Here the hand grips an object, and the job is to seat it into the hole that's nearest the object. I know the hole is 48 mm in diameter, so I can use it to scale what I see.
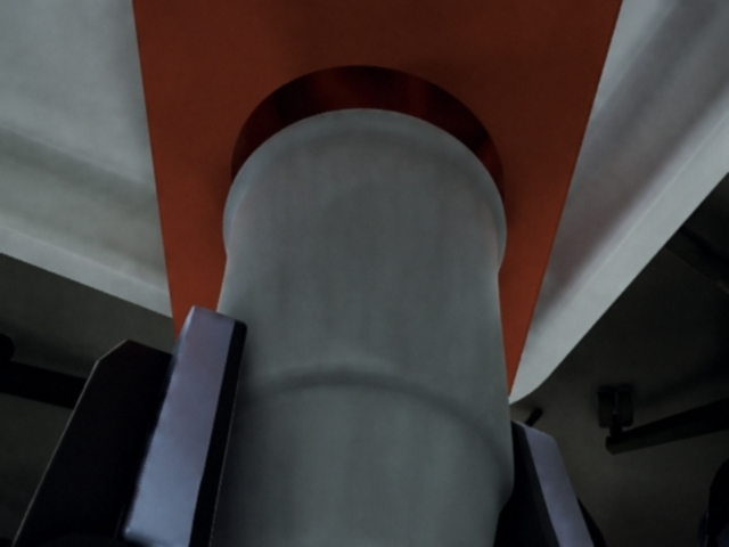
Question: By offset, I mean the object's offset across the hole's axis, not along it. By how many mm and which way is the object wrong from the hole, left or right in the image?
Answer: 1.1 mm right
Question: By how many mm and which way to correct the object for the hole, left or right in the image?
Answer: 1.1 mm left
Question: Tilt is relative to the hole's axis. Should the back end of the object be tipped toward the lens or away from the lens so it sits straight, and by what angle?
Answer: Away from the lens, 4°
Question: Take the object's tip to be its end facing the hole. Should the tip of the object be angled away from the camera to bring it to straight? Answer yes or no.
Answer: no
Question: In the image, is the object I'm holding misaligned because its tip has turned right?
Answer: No
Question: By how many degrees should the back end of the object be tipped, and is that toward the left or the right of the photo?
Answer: 4°, toward the left.
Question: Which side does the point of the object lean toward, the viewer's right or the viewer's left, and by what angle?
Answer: The viewer's left, 4°
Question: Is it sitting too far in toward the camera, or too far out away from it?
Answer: Too far out away from it
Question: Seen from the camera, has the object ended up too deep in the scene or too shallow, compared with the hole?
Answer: Too deep
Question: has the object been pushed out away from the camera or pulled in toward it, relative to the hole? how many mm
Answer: pushed out away from the camera, 2.0 mm
